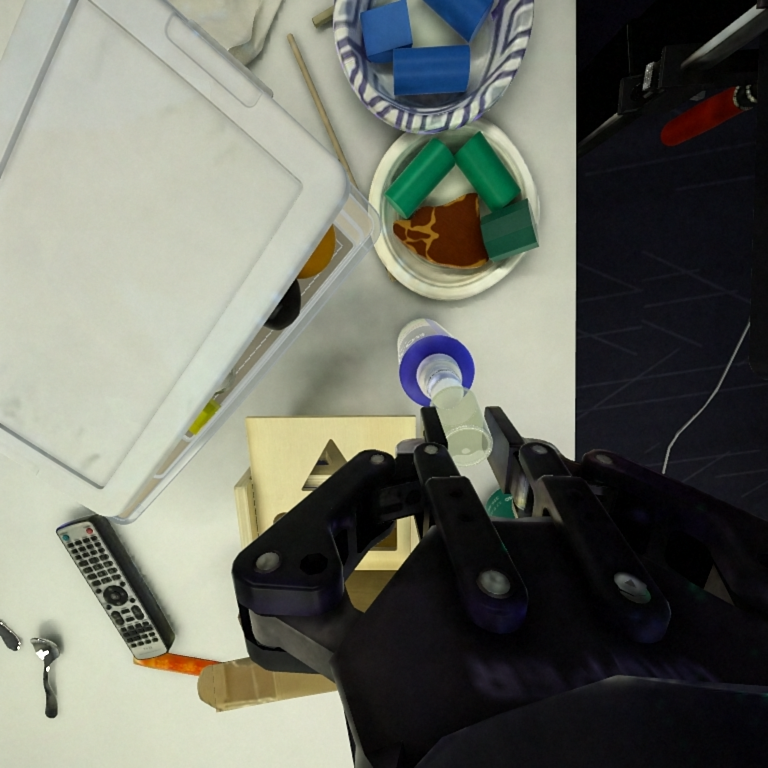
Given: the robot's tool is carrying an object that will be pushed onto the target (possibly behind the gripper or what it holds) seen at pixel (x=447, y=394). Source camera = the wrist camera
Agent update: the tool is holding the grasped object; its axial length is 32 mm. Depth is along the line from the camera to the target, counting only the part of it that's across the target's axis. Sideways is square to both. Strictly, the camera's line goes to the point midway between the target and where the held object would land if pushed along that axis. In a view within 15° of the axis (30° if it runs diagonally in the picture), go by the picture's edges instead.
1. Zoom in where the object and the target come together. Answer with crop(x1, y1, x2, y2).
crop(400, 340, 530, 470)
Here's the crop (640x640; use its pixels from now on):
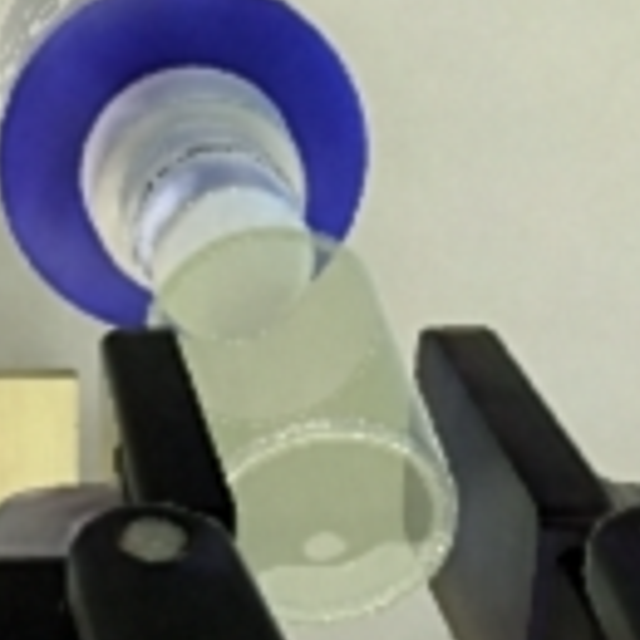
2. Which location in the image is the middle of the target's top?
(233, 266)
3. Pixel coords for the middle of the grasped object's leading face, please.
(264, 329)
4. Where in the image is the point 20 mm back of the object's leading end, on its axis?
(300, 446)
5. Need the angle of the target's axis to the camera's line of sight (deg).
19 degrees
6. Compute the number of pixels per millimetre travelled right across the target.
9.3
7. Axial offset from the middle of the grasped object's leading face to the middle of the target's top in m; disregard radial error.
0.0154 m
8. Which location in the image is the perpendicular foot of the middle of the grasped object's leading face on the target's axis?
(256, 310)
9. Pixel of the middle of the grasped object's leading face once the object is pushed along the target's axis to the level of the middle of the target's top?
(241, 283)
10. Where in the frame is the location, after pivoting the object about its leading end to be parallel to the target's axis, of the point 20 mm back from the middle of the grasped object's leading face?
(301, 400)
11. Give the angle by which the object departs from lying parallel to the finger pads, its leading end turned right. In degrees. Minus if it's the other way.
0
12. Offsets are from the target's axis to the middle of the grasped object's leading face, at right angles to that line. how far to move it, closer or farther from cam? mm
closer, 2.2 mm
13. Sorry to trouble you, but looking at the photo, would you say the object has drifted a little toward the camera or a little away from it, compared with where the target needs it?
away
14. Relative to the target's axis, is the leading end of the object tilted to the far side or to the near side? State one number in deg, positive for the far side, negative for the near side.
-12
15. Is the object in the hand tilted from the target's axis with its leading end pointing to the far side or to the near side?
near side
